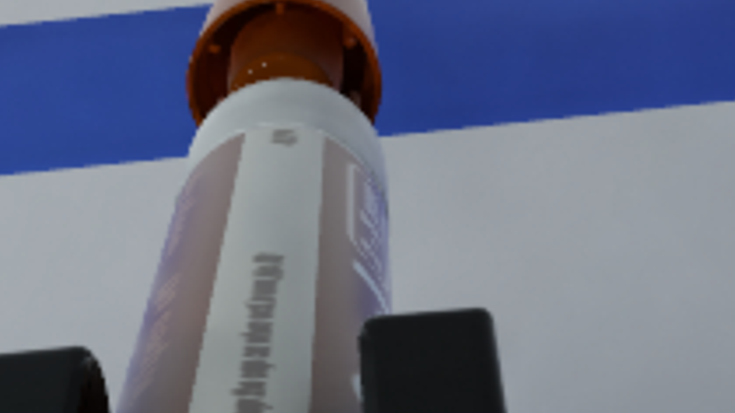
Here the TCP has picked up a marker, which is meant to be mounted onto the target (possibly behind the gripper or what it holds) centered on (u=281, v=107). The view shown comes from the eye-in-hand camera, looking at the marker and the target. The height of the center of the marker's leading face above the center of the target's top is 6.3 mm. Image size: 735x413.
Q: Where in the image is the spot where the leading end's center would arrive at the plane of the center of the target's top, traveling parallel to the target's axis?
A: (289, 147)
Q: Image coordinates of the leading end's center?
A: (286, 174)
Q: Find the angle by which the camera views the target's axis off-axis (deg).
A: 22 degrees
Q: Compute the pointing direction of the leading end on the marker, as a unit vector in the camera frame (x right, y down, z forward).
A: [-0.02, -0.14, 0.99]
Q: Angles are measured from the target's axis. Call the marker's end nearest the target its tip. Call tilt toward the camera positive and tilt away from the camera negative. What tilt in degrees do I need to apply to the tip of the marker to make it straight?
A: +8°
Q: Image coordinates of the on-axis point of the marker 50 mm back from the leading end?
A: (264, 377)
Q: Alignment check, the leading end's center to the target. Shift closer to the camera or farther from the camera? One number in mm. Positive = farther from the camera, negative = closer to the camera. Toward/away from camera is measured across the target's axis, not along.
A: -3.7
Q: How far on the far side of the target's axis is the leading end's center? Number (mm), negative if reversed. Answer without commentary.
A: 3.7
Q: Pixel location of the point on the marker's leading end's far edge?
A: (275, 270)
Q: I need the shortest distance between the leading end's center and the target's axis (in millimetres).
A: 3.9 mm
